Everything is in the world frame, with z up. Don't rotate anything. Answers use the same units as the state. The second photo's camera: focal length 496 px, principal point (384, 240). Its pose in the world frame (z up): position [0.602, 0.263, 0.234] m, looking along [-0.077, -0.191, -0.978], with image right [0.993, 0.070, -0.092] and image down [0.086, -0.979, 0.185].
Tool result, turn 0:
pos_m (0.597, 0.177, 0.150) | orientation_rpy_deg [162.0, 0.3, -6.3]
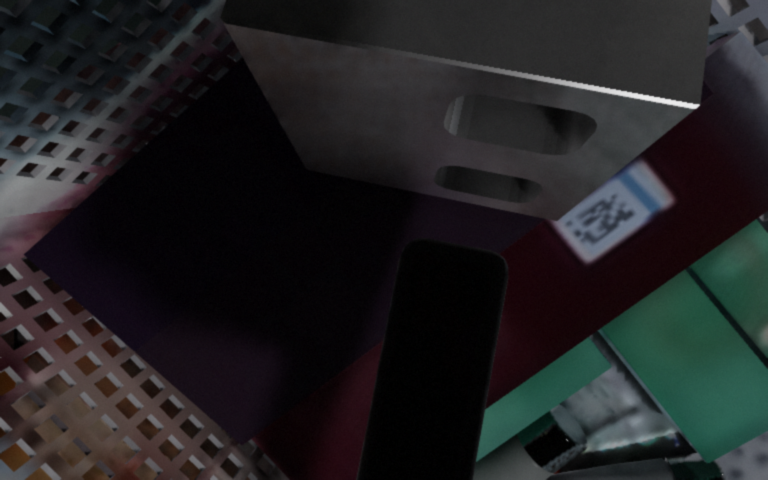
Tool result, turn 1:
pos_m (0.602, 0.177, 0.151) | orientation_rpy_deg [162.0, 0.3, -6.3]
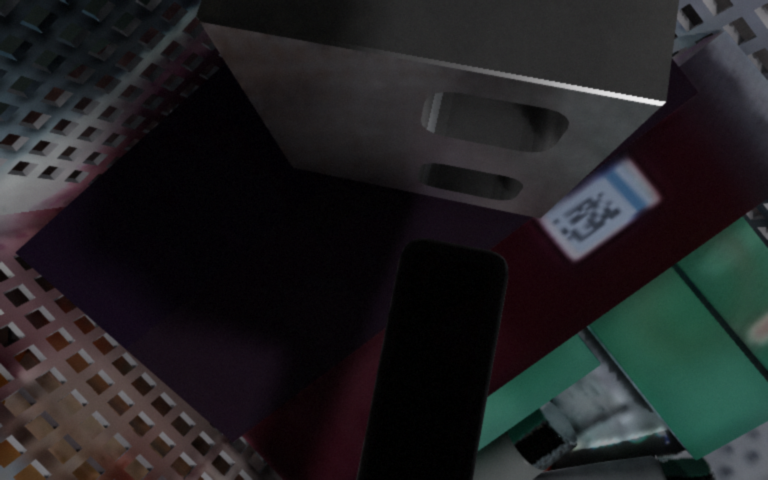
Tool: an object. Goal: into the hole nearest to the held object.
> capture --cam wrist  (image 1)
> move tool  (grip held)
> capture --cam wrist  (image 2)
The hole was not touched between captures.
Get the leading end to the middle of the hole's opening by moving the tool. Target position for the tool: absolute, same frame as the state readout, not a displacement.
(0.604, 0.191, 0.140)
